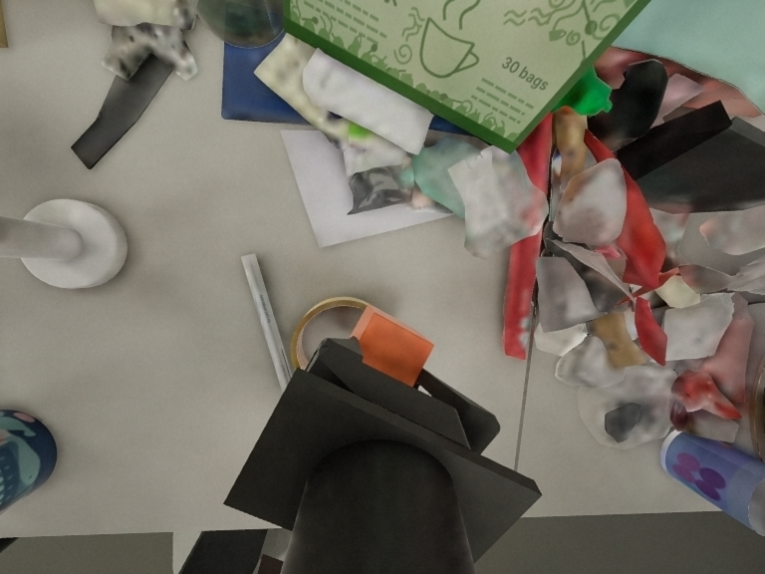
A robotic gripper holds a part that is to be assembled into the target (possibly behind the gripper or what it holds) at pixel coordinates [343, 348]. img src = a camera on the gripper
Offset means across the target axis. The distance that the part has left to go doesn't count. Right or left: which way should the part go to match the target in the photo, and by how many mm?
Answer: Left, 30 mm

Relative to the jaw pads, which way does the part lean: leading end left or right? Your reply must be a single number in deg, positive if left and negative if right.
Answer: 0.1

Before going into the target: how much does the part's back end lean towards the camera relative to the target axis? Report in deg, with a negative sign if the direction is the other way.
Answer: 0.4

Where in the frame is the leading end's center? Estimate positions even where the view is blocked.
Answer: (378, 342)

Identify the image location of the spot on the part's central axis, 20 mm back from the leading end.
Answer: (381, 349)

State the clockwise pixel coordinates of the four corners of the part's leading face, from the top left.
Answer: (367, 303), (416, 329), (388, 381), (338, 356)

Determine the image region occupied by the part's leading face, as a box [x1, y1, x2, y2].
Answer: [338, 303, 416, 381]

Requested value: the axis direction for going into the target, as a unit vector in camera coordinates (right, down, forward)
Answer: [-0.12, -0.06, 0.99]

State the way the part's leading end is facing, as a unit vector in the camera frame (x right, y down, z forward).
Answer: [-0.13, -0.06, 0.99]

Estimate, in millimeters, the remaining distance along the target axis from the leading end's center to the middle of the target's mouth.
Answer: Can't tell exactly at this size: probably 0 to 9 mm. A closer look would settle it.

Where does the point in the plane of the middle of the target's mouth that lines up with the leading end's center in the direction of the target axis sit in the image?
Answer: (377, 341)

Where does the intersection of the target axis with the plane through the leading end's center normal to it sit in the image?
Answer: (343, 350)
